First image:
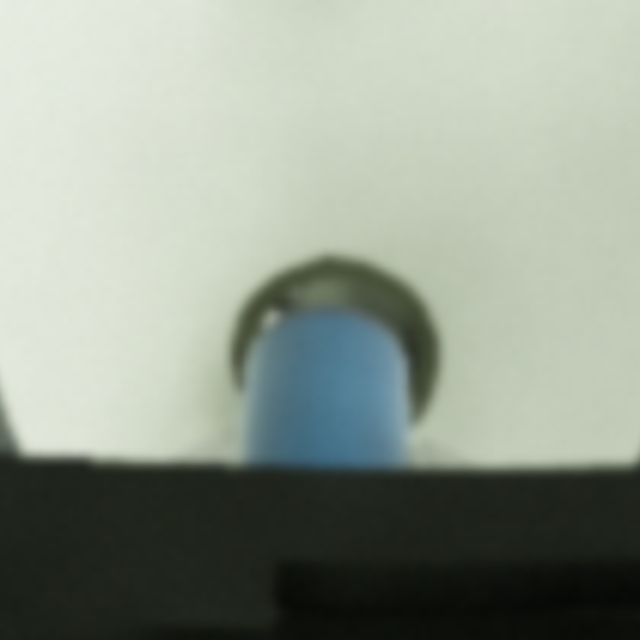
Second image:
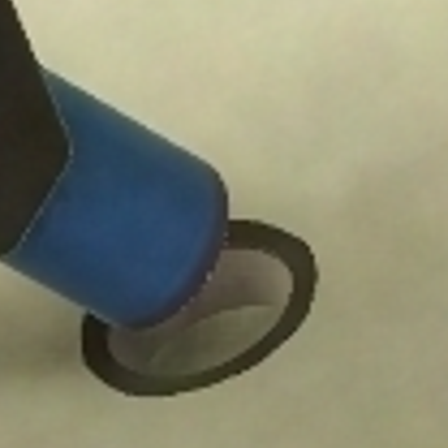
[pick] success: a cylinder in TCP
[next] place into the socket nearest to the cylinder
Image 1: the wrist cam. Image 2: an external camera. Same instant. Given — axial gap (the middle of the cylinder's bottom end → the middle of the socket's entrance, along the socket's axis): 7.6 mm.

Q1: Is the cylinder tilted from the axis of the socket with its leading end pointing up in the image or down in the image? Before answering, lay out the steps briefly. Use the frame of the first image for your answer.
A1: Leading end at [326, 369]
10 mm back along its center line: [325, 424]
If it were straight, that would be at [314, 379]
The difference has a component of 47.0 px down in the image
At about 10.08 px/mm, that's 47.0 / 10.08 = 4.7 mm
Its rear end leans asin(4.7 / 10) = 28° that way, so its leading end points up in the image
Answer: up

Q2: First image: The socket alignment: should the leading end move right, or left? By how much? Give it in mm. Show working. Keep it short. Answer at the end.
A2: Leading end at [326, 369], socket at [336, 359]
Gap along the axis ≈ 7.6 mm
Pushed straight in, it lands at [334, 363]
Its miss has a component of 2.5 px left
Scale that way ≈ 9.49 px/mm
Offset = 2.5 / 9.49 = 0.3 mm
Answer: right, 0.3 mm

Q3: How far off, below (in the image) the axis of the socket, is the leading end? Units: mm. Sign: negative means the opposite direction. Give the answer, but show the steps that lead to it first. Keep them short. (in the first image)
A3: Leading end at [326, 369], socket at [336, 359]
Gap along the axis ≈ 7.6 mm
Pushed straight in, it lands at [334, 363]
Its miss has a component of 4.7 px down in the image
Scale that way ≈ 9.24 px/mm
Offset = 4.7 / 9.24 = 0.5 mm
Answer: 0.5

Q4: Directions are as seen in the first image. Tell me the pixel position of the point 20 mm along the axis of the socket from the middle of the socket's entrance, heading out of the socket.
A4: [314, 376]

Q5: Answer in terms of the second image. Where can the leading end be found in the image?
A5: [163, 245]

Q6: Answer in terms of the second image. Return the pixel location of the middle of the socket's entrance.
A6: [198, 308]

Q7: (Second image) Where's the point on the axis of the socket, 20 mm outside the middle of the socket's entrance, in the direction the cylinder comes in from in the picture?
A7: [121, 138]

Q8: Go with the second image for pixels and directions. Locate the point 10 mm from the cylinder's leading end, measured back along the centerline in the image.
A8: [83, 200]

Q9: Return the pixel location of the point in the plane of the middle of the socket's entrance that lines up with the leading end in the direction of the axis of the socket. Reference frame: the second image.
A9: [192, 309]
